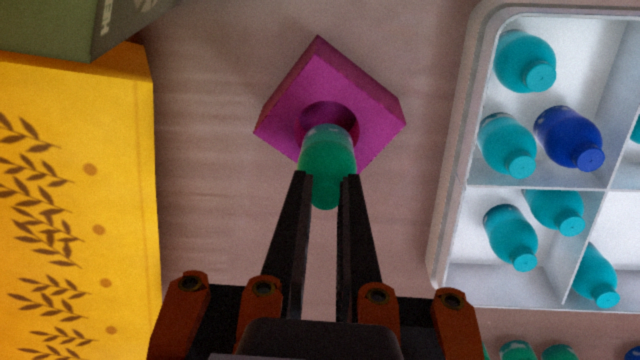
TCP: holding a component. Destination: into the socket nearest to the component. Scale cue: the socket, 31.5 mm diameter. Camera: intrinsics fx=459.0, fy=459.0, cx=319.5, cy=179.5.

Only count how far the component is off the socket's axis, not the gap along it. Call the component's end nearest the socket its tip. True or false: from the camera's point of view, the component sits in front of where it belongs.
False

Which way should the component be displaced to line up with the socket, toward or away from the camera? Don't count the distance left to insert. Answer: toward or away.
toward

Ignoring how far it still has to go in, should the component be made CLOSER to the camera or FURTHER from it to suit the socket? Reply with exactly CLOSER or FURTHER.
CLOSER

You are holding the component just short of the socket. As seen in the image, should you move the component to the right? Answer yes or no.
No

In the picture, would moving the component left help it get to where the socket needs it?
Yes

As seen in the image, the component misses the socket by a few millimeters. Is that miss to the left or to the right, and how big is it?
To the right, 0.8 mm

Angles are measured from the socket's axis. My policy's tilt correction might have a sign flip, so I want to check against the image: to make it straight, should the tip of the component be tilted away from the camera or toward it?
The tip should be tilted away from the camera.

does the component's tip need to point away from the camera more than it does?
yes

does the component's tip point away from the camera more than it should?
no
